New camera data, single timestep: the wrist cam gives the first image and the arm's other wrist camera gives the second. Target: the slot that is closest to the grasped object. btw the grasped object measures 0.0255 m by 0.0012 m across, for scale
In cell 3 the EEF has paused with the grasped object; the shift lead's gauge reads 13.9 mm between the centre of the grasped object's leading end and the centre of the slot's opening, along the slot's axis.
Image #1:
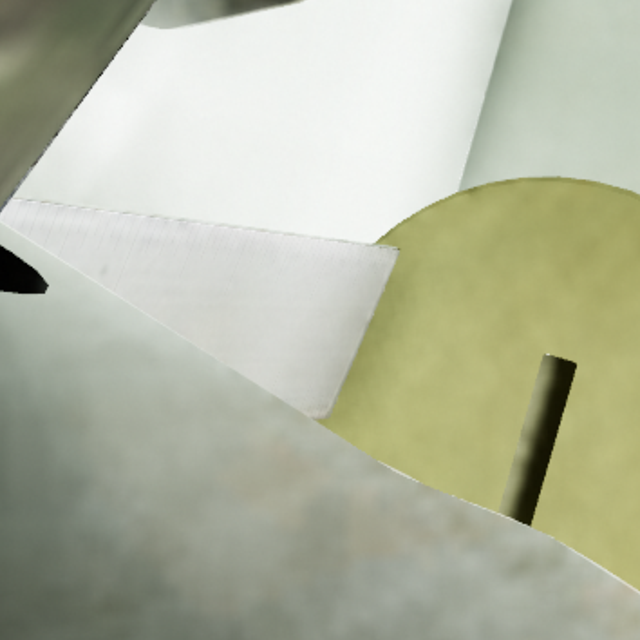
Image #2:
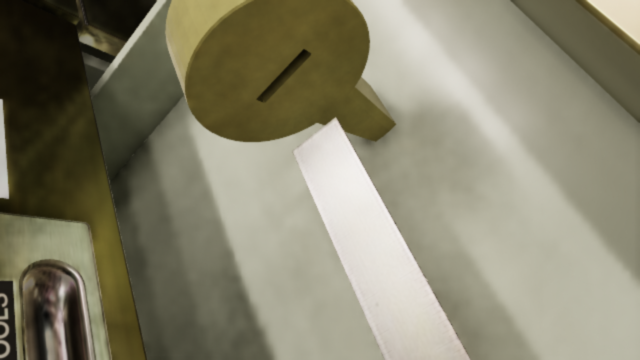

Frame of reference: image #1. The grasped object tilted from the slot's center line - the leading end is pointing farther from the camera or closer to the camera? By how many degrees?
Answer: farther, 4°
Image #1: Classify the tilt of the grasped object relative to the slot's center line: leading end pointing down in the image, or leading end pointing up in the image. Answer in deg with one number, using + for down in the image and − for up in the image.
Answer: -2
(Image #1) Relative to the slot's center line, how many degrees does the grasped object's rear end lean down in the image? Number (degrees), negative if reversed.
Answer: +2
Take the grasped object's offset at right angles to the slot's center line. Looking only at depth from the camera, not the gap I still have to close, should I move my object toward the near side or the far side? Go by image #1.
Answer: Toward the near side.
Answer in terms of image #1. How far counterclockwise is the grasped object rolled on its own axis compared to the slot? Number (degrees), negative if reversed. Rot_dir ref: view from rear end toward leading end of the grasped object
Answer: -8
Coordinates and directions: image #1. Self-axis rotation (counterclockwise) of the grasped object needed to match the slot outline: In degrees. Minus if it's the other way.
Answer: +8
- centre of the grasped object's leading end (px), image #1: x=361, y=333
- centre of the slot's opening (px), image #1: x=531, y=459
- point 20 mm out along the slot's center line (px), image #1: x=481, y=464
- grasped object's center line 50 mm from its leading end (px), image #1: x=207, y=333
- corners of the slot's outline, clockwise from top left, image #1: x=543, y=352, x=577, y=363, x=519, y=565, x=486, y=553
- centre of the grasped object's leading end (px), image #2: x=314, y=134
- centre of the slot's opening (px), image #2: x=283, y=77
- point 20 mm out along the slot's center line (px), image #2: x=301, y=111
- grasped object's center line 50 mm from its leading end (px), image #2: x=359, y=225
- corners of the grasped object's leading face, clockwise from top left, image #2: x=291, y=150, x=335, y=116, x=337, y=117, x=293, y=151
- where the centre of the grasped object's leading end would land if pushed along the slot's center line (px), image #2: x=302, y=112
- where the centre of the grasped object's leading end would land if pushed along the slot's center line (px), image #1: x=401, y=336
